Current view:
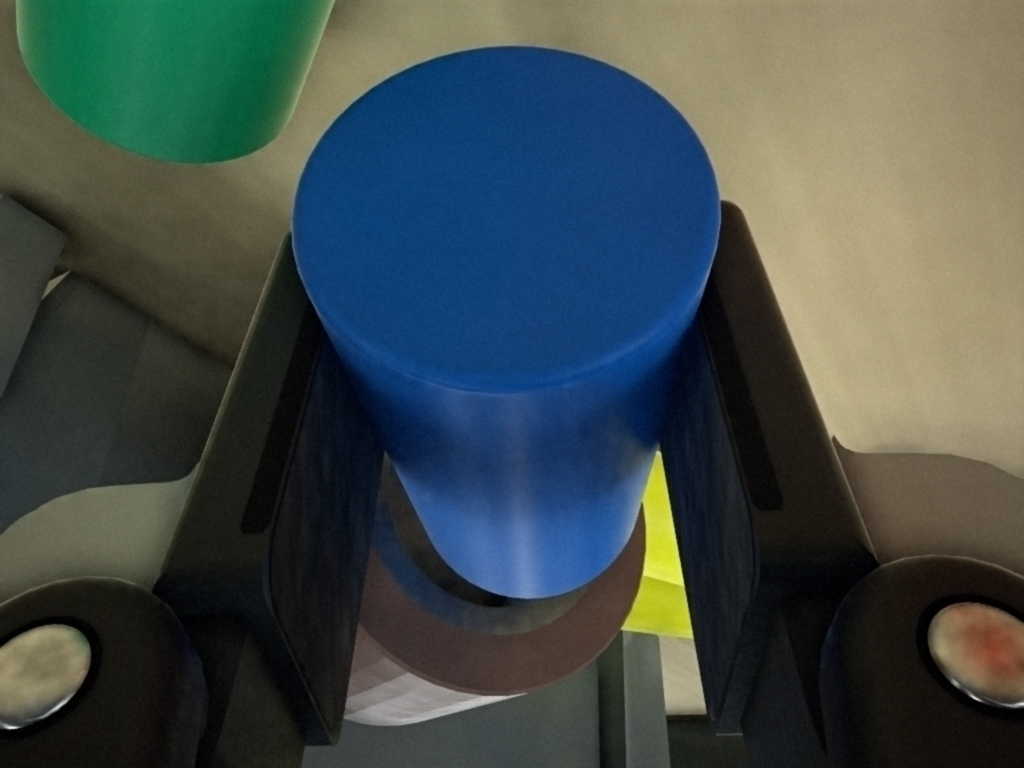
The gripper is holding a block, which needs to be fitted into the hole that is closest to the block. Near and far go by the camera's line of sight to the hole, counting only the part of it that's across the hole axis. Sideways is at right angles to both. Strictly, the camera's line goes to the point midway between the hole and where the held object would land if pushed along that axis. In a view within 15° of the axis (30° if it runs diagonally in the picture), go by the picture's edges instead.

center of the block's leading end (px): (529, 489)
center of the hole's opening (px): (491, 498)
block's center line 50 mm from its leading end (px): (510, 279)
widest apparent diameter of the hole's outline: 216 px
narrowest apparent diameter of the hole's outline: 187 px
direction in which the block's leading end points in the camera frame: [0.05, 0.45, 0.89]
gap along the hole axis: 11.1 mm
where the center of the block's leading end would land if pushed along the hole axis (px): (495, 513)
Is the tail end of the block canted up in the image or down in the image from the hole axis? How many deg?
up, 17.0 deg
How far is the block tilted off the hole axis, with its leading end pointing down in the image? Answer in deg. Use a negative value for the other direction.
17.0
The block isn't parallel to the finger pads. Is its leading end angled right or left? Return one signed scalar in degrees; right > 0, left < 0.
0.2
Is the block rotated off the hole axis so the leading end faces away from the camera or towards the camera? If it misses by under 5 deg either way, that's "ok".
away
